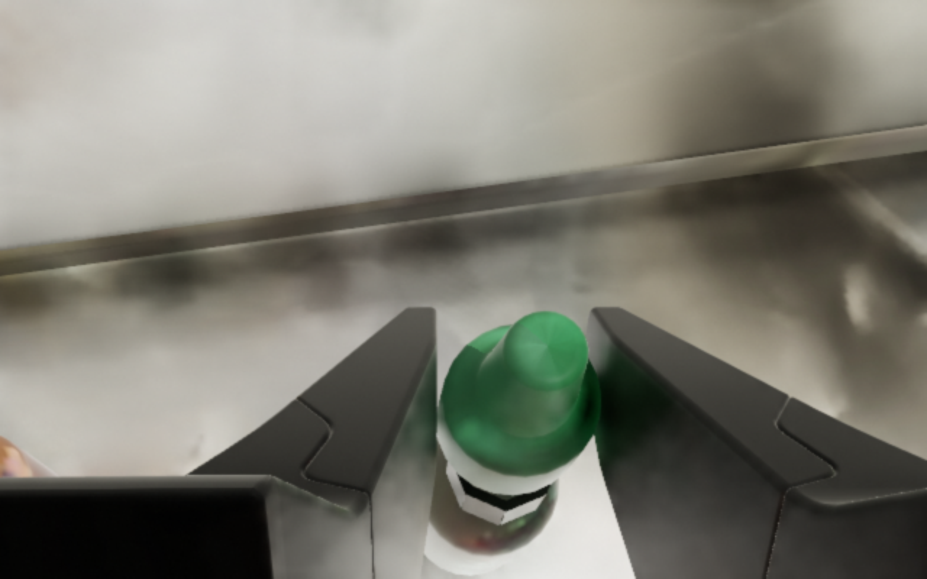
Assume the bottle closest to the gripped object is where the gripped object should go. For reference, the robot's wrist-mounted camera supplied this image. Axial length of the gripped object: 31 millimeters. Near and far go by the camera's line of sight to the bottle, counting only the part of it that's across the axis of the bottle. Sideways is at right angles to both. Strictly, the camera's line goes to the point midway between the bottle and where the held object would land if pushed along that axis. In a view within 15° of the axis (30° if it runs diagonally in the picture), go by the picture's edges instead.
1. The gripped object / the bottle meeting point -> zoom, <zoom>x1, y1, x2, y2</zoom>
<zoom>330, 259, 650, 579</zoom>
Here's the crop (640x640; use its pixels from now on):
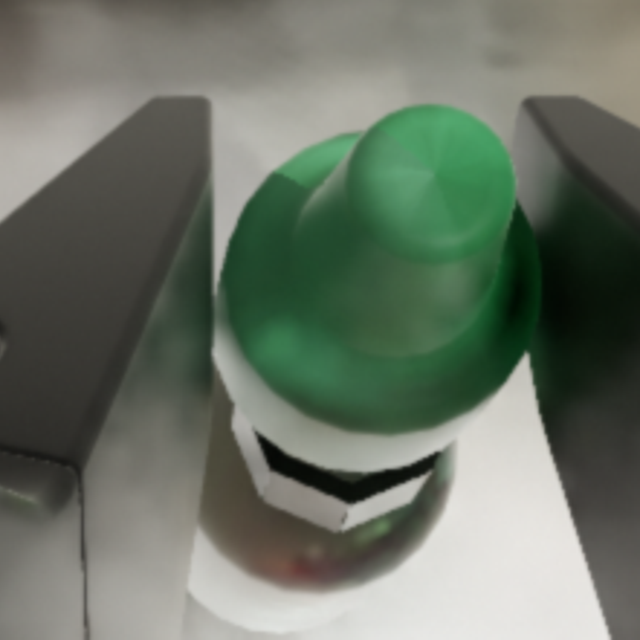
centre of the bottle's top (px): (347,389)
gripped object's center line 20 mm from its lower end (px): (386,233)
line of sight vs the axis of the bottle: 16°
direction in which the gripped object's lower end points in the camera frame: [-0.03, 0.42, 0.91]
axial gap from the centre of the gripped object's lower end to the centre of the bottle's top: 6.3 mm
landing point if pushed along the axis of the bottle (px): (350,352)
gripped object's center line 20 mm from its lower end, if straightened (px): (395,226)
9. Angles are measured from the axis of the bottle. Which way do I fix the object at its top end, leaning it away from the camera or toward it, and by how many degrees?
Away from the camera, 2°
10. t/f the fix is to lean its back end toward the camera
false
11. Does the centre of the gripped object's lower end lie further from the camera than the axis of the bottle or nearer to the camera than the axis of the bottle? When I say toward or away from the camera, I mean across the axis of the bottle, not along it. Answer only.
further
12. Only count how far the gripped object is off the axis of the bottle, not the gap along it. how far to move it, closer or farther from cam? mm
closer, 2.6 mm
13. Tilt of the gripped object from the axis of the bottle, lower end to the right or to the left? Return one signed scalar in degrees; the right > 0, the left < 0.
1
